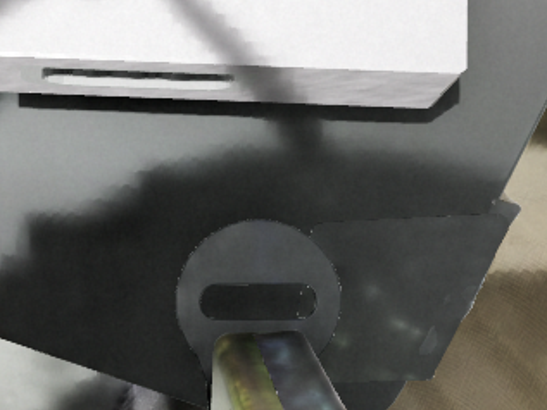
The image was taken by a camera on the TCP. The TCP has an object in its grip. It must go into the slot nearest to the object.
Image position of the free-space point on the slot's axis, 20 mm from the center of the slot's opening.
[132, 221]

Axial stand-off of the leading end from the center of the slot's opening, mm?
20.8 mm

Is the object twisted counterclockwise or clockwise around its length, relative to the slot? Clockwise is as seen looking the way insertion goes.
counterclockwise

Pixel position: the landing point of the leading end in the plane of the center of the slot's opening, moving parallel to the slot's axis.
[261, 63]

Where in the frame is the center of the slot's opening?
[137, 79]

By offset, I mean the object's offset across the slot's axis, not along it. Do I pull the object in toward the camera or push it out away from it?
Push it out away from the camera, 6.6 mm.

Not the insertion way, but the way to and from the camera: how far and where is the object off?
6.6 mm too close to the camera

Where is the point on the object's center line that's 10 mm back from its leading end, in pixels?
[257, 296]

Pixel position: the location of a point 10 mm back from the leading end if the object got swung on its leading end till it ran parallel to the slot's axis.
[255, 295]

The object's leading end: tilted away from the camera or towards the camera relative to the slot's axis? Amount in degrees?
towards, 8°

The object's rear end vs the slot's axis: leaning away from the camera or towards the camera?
away

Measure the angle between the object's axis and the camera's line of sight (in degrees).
85°
